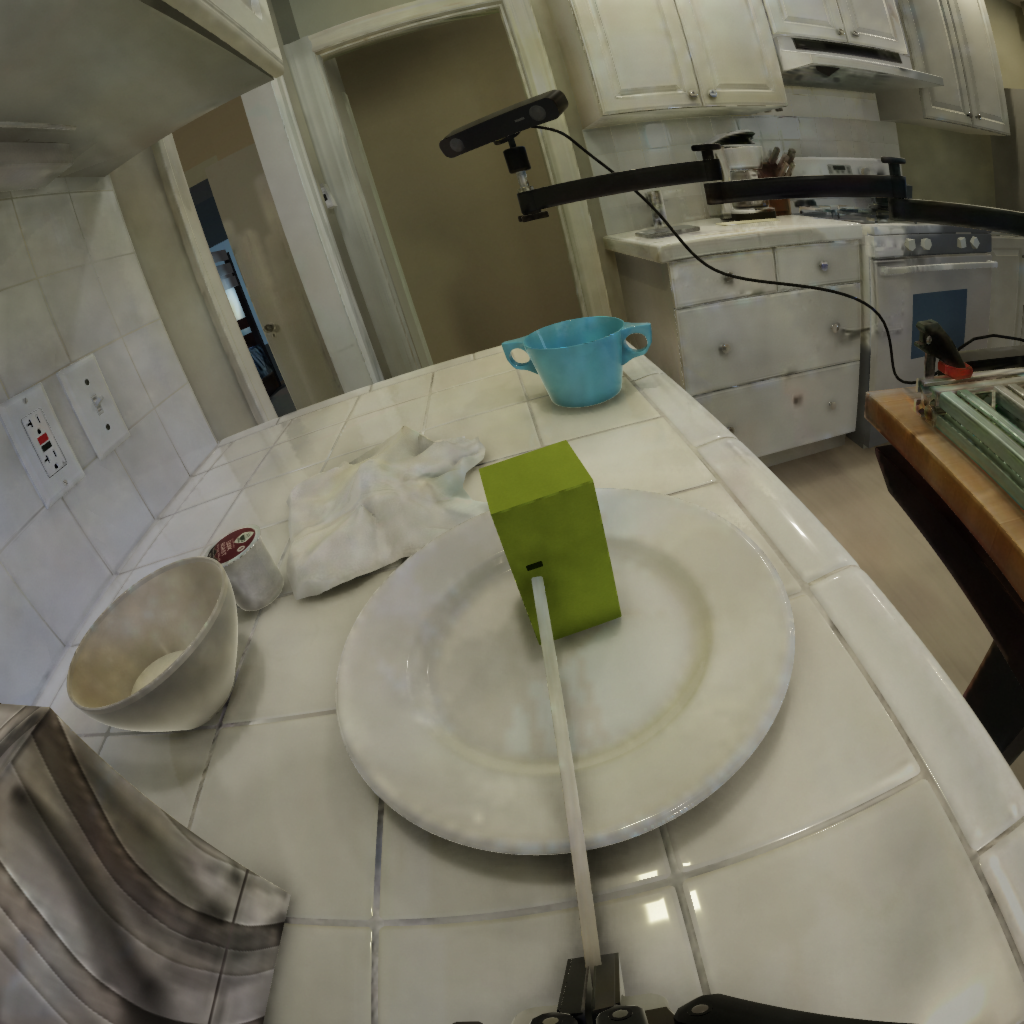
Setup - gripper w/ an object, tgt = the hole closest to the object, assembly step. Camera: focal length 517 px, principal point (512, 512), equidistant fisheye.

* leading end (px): (536, 577)
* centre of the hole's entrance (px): (534, 566)
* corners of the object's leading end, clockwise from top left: (530, 577), (542, 575), (542, 577), (531, 579)
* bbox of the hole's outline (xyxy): [525, 560, 543, 571]
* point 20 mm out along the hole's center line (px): (545, 597)
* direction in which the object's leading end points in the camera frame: [-0.09, -0.73, 0.68]
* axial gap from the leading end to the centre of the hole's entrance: 0.4 cm
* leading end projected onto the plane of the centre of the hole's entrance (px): (534, 571)
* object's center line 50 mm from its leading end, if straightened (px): (567, 667)
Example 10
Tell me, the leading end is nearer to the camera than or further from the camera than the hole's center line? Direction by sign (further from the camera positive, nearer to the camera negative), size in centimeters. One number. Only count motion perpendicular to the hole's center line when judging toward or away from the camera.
+0.3
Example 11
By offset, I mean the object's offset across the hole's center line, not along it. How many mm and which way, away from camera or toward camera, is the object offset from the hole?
3 mm away from the camera.
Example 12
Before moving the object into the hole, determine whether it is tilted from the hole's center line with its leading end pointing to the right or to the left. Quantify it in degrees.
right, 9 degrees
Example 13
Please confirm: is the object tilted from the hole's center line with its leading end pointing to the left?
no
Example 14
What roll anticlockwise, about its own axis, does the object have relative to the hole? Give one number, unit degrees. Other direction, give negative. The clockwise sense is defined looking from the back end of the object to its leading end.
-6
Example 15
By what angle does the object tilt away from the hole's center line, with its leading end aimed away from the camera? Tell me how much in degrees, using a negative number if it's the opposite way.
-14
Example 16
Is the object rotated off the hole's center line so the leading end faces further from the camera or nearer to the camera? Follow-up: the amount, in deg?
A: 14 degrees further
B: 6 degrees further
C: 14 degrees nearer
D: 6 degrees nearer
C
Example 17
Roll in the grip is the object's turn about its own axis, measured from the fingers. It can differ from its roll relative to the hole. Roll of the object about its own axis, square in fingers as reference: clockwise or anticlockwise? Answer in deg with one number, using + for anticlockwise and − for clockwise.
-4
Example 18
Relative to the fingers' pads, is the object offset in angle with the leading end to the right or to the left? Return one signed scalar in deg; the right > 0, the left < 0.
0
